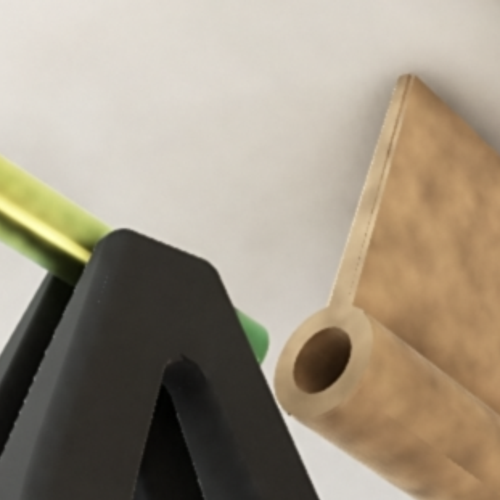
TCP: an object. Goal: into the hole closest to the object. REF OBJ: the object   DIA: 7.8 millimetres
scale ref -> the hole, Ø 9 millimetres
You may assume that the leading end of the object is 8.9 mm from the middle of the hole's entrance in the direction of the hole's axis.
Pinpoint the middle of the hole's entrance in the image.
(321, 359)
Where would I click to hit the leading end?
(253, 358)
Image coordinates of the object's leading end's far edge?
(239, 348)
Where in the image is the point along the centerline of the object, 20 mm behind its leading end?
(122, 275)
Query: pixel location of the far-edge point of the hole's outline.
(302, 346)
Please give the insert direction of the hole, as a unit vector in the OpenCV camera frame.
[0.70, 0.52, 0.49]
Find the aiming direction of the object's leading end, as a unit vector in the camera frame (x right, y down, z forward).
[0.76, 0.51, 0.41]
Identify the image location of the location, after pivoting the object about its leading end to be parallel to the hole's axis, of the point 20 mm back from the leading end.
(132, 274)
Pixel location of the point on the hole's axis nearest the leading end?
(274, 325)
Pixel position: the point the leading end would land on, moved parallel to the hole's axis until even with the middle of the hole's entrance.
(302, 392)
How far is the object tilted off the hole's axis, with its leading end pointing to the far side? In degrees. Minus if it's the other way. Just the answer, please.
-5
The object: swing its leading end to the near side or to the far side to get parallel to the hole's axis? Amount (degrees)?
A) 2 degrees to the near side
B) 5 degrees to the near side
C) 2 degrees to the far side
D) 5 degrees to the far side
D
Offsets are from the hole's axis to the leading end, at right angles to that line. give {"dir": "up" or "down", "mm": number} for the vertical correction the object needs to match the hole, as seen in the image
{"dir": "up", "mm": 4.6}
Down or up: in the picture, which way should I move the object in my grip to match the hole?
up
